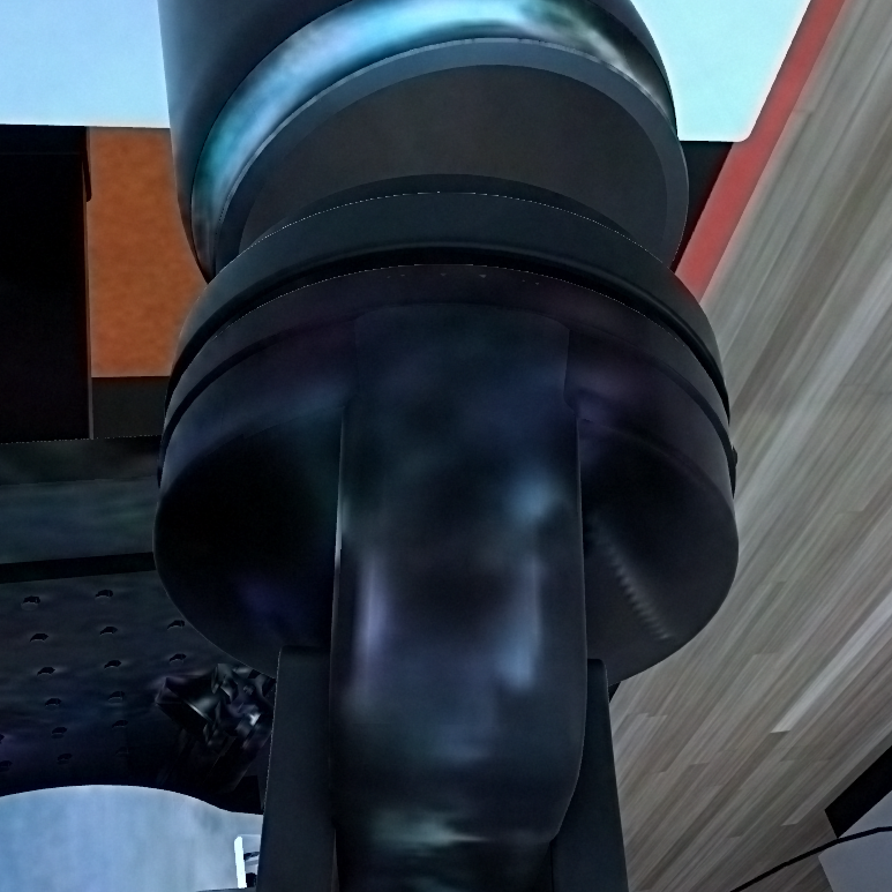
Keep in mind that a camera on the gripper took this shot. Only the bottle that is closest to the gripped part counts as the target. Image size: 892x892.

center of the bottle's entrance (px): [455, 260]
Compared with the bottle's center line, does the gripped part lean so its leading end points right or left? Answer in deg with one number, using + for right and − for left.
+13
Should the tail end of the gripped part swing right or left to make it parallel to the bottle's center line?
right
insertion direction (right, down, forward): [-0.19, -0.75, 0.63]
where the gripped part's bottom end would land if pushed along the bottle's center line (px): [415, 266]
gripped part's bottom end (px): [444, 365]
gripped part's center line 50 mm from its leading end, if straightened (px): [534, 662]
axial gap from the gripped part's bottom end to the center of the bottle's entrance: 22.2 mm
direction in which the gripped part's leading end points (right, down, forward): [0.04, -0.77, 0.63]
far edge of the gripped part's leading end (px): [488, 500]
